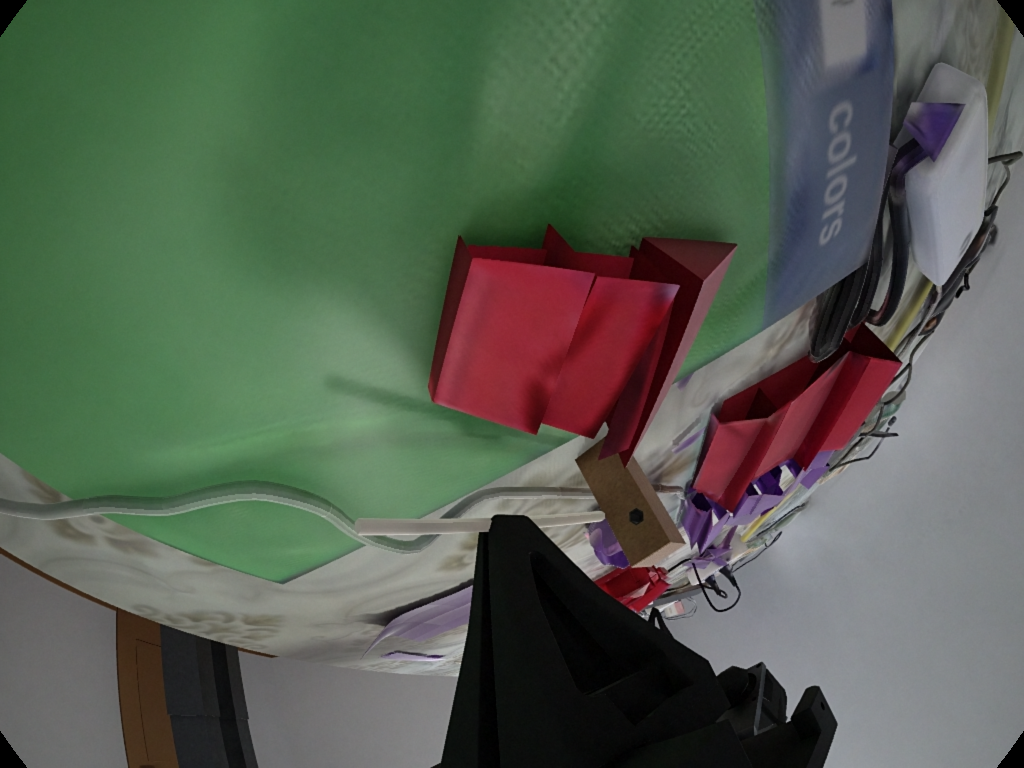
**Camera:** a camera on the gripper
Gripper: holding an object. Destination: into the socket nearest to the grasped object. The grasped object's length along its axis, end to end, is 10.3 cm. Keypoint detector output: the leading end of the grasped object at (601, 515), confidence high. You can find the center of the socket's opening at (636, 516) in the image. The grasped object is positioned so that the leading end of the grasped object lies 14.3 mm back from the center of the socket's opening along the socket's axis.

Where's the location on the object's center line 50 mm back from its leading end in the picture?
(514, 523)

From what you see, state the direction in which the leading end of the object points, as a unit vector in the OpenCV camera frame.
[0.71, 0.19, 0.68]

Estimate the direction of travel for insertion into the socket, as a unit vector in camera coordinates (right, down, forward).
[0.60, 0.35, 0.72]

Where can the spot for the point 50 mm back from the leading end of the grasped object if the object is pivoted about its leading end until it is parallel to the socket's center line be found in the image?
(532, 499)

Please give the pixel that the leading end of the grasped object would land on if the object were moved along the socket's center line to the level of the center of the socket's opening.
(615, 519)

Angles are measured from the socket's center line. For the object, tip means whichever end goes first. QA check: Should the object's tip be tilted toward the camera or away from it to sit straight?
The tip should be tilted 6° away from the camera.

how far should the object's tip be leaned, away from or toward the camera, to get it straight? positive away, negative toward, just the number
+6°

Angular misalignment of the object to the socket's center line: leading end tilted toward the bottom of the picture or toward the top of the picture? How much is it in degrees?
up, 10°

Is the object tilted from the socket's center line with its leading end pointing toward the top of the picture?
yes

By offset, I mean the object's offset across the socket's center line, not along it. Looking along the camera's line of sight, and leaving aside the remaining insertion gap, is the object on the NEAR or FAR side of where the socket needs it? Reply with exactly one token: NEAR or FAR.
FAR
